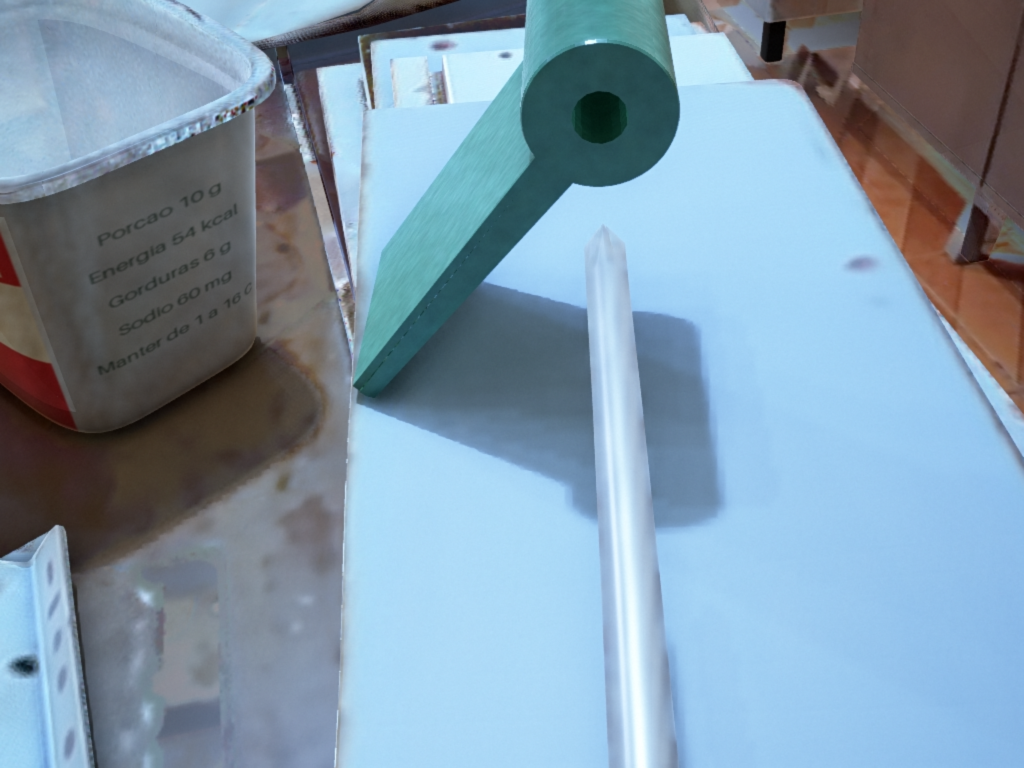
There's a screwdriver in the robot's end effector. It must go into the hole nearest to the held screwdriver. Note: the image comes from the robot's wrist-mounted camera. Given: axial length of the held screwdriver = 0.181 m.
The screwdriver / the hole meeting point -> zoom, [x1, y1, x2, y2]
[420, 40, 830, 450]
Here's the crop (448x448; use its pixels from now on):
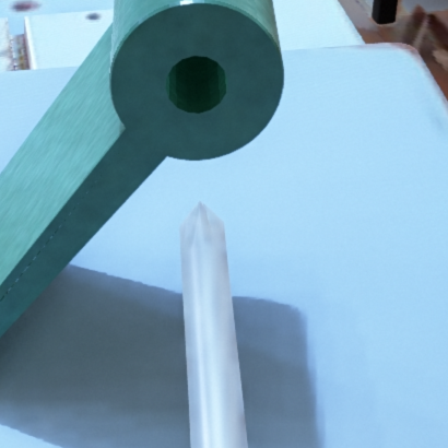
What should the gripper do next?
Swing the screwdriver's tail end 2.5 deg to the far side, pivoting on its leading end. Move the screwdriver 3.2 mm to the near side. Then guide it straight in.
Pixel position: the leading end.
(200, 203)
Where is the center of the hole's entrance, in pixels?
(196, 85)
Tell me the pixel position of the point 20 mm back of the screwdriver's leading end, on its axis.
(207, 302)
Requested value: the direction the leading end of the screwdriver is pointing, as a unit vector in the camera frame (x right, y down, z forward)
[0.03, -0.60, 0.80]
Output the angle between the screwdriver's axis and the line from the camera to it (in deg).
29.2
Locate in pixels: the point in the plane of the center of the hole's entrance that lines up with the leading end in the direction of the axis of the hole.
(195, 108)
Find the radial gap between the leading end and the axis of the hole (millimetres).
3.2
